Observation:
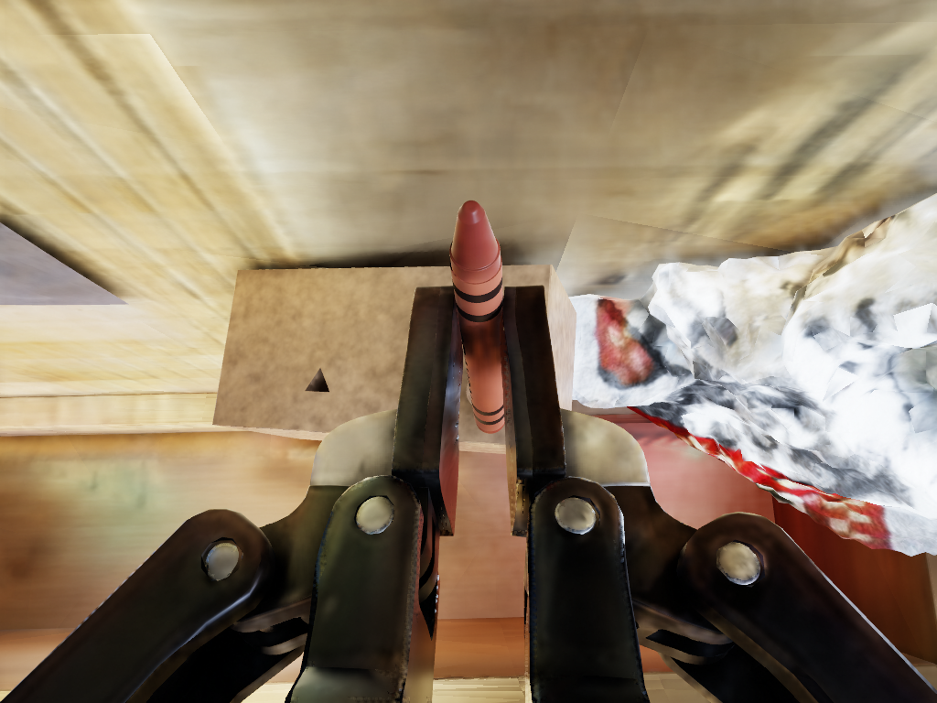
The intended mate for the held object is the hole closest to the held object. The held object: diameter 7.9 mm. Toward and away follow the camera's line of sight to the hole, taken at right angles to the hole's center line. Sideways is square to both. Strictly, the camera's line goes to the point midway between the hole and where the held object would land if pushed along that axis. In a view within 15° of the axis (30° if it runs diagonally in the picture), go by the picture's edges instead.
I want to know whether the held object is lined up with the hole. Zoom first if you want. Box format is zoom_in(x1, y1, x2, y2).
zoom_in(380, 340, 570, 530)
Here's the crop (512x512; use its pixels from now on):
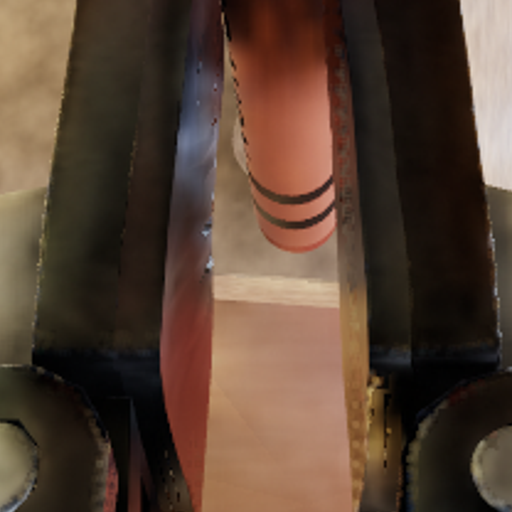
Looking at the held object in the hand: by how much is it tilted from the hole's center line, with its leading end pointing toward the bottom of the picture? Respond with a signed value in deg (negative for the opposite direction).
17
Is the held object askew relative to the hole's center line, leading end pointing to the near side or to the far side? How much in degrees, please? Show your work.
Leading end at (297, 216)
30 mm back along its center line: (286, 90)
If it were straight, that would be at (197, 173)
The difference has a component of 35.1 px to the near side
At about 12.09 px/mm, that's 35.1 / 12.09 = 2.9 mm
Its tail end leans asin(2.9 / 30) = 6° that way, so its leading end points to the far side
Answer: 6 deg to the far side
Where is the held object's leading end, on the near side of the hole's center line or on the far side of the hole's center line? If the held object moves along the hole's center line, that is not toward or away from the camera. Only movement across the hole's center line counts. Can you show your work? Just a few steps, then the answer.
Leading end at (297, 216), hole at (278, 137)
Gap along the axis ≈ 3.5 mm
Pushed straight in, it lands at (307, 221)
Its miss has a component of 63.4 px to the near side
Scale that way ≈ 9.92 px/mm
Offset = 63.4 / 9.92 = 6.4 mm
Answer: Near side
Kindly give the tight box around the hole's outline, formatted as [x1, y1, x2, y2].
[232, 89, 325, 185]
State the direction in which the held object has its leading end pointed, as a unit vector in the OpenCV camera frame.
[0.06, 0.43, 0.90]
